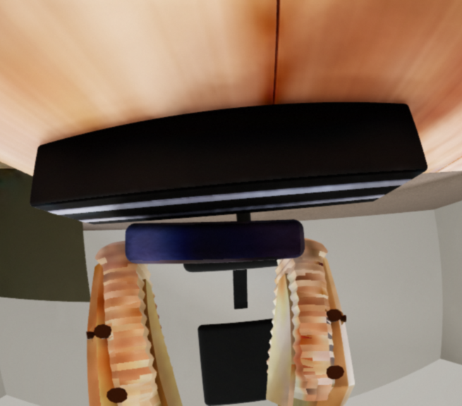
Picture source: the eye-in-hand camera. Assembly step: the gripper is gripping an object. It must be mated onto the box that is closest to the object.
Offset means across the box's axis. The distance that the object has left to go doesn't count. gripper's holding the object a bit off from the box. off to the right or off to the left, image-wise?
to the left
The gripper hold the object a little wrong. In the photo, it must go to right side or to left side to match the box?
Right side
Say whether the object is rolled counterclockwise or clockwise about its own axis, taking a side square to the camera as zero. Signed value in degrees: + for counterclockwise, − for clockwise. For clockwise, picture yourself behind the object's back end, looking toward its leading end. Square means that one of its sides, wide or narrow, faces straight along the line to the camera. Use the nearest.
-3
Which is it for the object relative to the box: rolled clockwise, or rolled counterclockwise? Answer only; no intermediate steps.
Clockwise
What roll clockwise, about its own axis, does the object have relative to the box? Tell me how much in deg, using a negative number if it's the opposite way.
12
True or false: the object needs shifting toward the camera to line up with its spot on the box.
True
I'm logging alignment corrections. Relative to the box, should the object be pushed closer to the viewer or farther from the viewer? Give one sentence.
It should be pushed closer to the viewer.
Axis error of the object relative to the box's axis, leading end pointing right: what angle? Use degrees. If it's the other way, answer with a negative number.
1
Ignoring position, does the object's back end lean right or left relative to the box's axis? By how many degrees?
Left, 1°
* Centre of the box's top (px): (221, 205)
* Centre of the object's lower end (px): (213, 228)
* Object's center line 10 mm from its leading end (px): (213, 247)
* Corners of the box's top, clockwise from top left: (28, 207), (430, 170), (374, 202), (93, 225)
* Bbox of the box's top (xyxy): [28, 170, 430, 225]
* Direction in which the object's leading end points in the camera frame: [-0.04, -0.98, 0.22]
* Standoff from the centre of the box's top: 6.1 mm
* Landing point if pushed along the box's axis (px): (212, 216)
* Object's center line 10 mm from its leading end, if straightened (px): (214, 247)
